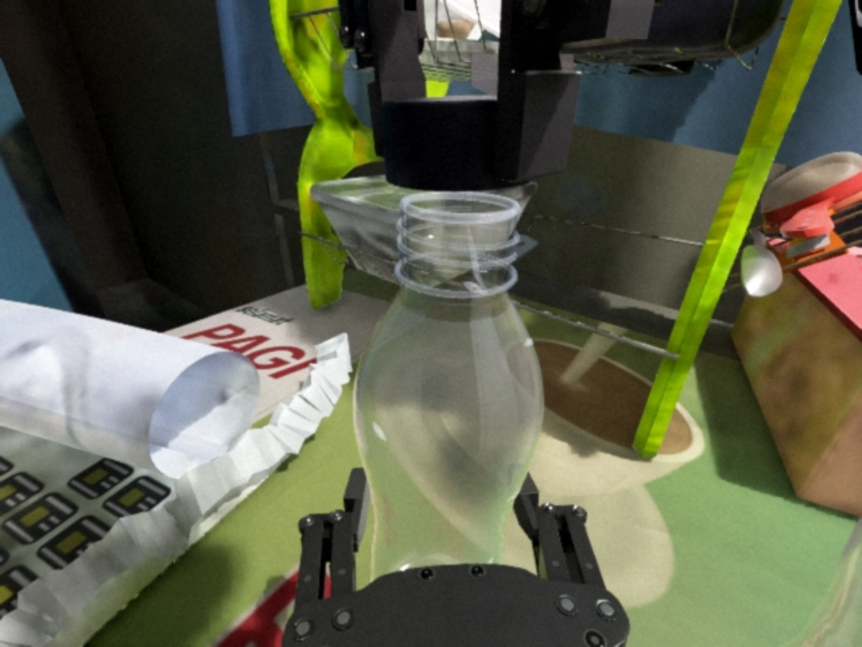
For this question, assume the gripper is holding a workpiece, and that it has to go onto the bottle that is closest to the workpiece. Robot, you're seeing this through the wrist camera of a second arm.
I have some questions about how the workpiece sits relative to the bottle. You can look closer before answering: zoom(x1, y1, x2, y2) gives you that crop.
zoom(320, 40, 580, 300)
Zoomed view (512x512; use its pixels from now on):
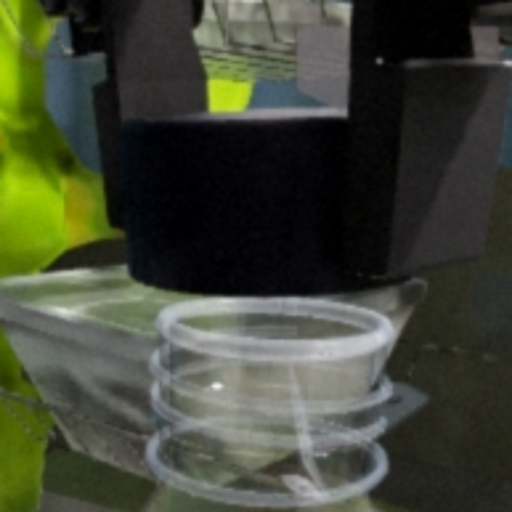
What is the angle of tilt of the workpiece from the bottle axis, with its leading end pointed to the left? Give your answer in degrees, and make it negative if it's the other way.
-3
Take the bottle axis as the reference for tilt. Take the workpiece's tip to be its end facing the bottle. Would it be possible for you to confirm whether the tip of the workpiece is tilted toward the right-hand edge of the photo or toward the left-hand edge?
It is tilted toward the right-hand edge.
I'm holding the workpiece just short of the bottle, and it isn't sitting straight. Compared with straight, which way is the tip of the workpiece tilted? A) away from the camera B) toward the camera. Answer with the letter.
A
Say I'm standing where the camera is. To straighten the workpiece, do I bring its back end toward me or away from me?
Away
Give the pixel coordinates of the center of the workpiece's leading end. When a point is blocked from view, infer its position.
(276, 265)
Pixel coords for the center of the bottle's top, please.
(273, 315)
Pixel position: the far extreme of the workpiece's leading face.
(277, 242)
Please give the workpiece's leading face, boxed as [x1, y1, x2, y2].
[128, 241, 428, 298]
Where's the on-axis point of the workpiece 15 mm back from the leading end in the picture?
(277, 140)
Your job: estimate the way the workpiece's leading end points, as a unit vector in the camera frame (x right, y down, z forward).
[0.03, 0.86, 0.51]
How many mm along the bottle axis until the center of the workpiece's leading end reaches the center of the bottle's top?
6.6 mm
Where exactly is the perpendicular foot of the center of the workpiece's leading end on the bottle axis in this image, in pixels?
(276, 265)
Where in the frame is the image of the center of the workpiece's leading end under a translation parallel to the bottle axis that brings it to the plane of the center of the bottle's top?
(273, 315)
